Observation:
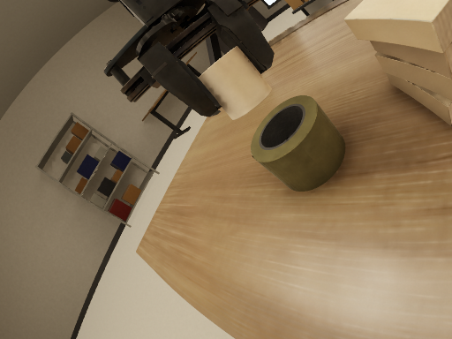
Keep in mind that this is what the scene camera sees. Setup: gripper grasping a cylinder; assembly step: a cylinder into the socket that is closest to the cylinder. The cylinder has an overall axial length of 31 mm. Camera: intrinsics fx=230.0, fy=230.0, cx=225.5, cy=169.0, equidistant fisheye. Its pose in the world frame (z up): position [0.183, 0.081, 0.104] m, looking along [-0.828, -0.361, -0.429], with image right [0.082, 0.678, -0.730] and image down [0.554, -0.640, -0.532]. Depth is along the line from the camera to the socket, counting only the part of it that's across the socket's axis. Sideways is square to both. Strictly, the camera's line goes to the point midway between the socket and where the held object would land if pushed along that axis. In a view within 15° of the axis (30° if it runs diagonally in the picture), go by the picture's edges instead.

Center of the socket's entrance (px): (281, 125)
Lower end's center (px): (251, 103)
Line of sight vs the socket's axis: 61°
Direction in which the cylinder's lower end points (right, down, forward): [0.64, 0.69, 0.33]
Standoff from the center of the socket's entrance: 23.0 mm
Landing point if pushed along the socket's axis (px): (277, 128)
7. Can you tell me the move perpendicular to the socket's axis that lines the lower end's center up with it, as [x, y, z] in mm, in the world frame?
[1.1, 2.7, 0.0]
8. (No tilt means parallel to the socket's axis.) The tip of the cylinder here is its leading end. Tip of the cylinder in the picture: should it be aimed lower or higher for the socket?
higher
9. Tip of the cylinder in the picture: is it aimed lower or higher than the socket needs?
lower
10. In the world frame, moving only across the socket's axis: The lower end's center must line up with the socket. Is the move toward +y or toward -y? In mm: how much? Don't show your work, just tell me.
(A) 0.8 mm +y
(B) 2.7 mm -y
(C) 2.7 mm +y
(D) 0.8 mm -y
C
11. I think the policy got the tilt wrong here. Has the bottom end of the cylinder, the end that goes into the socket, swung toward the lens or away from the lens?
toward
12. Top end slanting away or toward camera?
away
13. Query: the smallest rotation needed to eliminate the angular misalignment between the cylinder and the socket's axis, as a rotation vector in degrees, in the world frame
[7, 10, 0]
